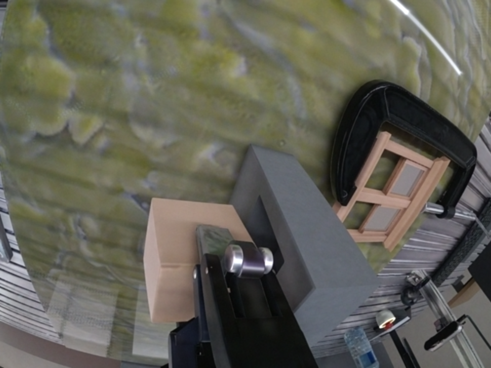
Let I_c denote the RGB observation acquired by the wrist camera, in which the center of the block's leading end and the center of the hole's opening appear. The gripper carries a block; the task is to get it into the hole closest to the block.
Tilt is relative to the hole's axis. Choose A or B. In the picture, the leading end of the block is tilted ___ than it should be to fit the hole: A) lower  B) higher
B

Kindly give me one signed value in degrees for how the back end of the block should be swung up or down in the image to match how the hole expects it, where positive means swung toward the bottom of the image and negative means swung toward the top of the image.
-7°

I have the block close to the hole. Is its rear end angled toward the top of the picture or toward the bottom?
Bottom

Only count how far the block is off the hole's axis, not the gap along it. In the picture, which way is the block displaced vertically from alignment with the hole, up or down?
Down

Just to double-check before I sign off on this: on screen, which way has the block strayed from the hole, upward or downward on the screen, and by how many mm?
Downward, 4.1 mm

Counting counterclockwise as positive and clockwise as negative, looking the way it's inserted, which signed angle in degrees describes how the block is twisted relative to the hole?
4°

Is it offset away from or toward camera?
Away

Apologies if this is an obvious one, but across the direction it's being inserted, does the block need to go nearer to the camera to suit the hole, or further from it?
nearer

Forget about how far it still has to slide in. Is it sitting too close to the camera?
No

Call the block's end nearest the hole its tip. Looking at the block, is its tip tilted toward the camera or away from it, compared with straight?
away

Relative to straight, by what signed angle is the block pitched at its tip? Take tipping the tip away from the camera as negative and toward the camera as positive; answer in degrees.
-9°

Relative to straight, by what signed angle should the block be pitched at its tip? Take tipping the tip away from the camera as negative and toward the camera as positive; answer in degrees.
+9°
